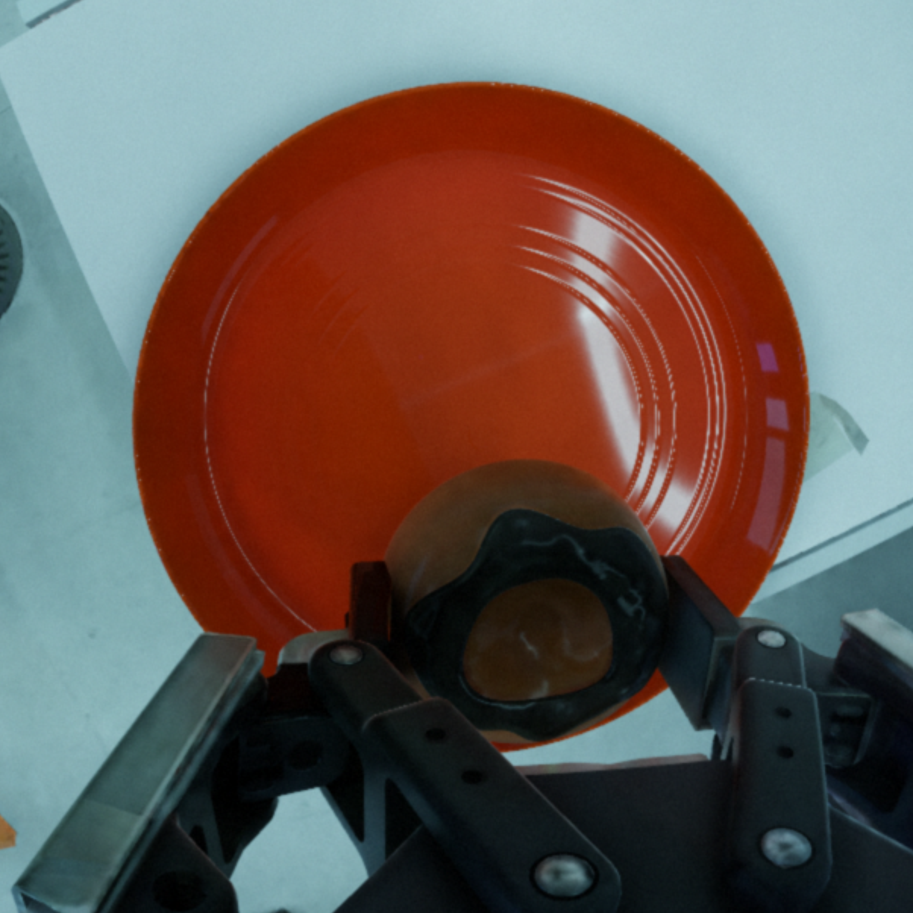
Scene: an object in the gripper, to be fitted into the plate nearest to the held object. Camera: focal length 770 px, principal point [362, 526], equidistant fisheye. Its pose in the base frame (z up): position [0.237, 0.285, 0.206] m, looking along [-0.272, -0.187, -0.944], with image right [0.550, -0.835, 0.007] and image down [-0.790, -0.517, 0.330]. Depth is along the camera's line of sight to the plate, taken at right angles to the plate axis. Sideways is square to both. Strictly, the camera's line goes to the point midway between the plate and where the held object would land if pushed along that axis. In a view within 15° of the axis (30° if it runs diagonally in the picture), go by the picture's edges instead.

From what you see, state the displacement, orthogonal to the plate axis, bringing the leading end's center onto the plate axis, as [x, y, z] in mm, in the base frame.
[20.1, 12.9, 0.0]
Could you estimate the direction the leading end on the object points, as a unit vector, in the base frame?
[0.06, 0.06, -1.00]
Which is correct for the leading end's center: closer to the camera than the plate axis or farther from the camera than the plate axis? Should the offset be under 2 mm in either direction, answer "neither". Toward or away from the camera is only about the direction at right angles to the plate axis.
Farther
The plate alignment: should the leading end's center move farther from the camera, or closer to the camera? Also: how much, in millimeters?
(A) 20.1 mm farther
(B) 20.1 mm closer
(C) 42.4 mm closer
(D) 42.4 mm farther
B
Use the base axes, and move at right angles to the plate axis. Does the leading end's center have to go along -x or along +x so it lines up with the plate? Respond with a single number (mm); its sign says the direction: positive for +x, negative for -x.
+20.1
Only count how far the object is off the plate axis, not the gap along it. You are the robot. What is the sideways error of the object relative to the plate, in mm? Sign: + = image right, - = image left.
-12.9 mm
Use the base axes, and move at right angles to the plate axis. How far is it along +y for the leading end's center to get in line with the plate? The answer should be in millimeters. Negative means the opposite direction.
+12.9
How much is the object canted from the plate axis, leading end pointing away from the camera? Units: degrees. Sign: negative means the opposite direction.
-4
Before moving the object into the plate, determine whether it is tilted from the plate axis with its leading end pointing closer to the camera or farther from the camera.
Closer
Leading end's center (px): [514, 586]
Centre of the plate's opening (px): [497, 447]
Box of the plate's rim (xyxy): [145, 87, 803, 744]
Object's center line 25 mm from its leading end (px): [539, 648]
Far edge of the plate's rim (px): [636, 701]
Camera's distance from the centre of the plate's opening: 19.4 cm
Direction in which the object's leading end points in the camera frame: [-0.02, -0.41, 0.91]
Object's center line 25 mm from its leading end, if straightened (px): [539, 639]
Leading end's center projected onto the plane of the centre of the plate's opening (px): [491, 537]
